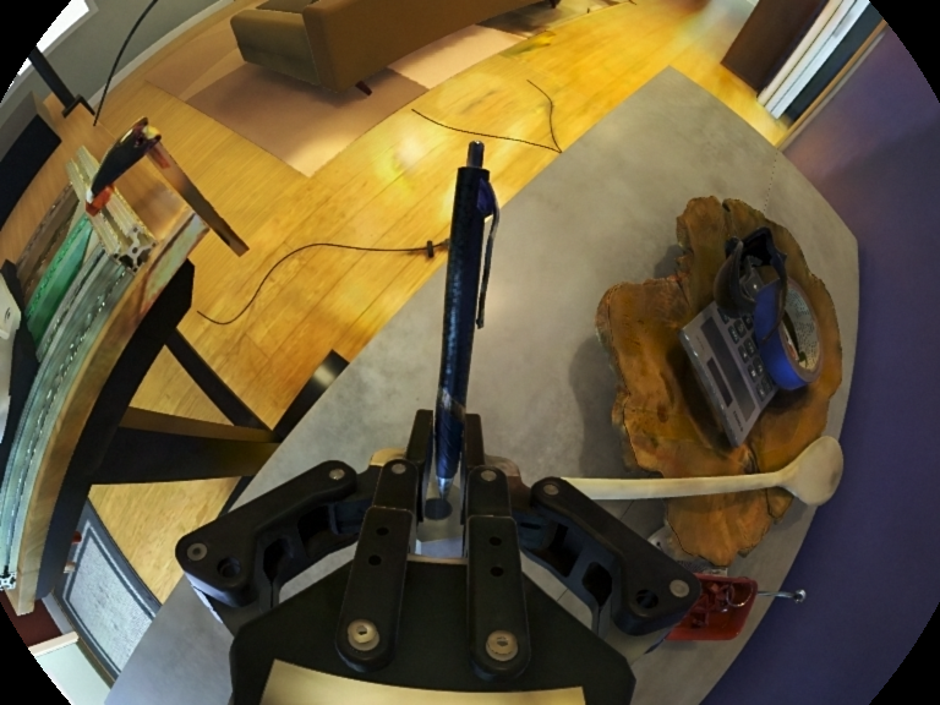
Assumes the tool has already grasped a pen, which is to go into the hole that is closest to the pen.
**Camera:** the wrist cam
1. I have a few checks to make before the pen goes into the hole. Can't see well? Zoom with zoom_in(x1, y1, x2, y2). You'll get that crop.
zoom_in(390, 410, 520, 540)
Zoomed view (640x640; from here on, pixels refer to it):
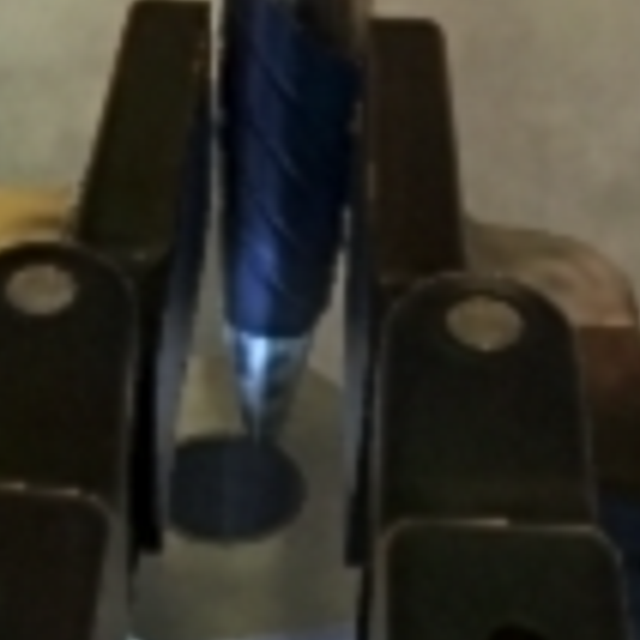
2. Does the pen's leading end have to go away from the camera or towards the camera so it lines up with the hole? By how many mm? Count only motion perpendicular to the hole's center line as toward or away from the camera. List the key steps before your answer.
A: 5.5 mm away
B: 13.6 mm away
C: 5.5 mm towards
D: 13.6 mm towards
Leading end at [263, 436], hole at [222, 486]
Gap along the axis ≈ 1.6 mm
Pushed straight in, it lands at [262, 448]
Its miss has a component of 40.6 px away from the camera
Scale that way ≈ 7.39 px/mm
Offset = 40.6 / 7.39 = 5.5 mm
Answer: C
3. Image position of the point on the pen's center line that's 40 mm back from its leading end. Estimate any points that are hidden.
[294, 65]
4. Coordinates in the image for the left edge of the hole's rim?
[147, 481]
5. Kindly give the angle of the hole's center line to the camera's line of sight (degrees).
46°
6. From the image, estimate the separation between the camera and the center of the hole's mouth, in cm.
16.6 cm
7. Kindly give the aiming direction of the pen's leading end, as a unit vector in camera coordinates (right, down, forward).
[-0.10, 0.94, 0.32]
